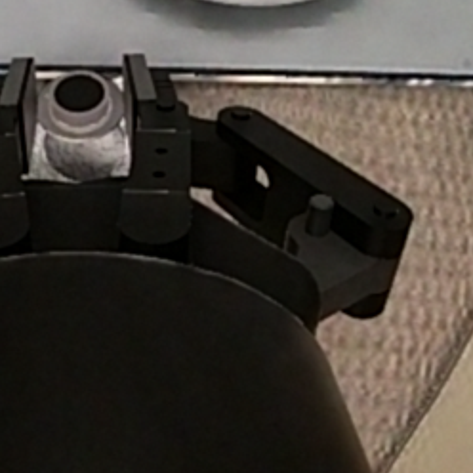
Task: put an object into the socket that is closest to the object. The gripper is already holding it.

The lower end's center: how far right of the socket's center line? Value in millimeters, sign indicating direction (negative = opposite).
0
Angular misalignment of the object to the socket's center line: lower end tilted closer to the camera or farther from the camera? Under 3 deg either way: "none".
closer
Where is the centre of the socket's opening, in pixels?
[84, 142]
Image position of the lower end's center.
[80, 114]
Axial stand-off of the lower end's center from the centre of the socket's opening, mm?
29 mm
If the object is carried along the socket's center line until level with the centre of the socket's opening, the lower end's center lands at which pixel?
[83, 144]
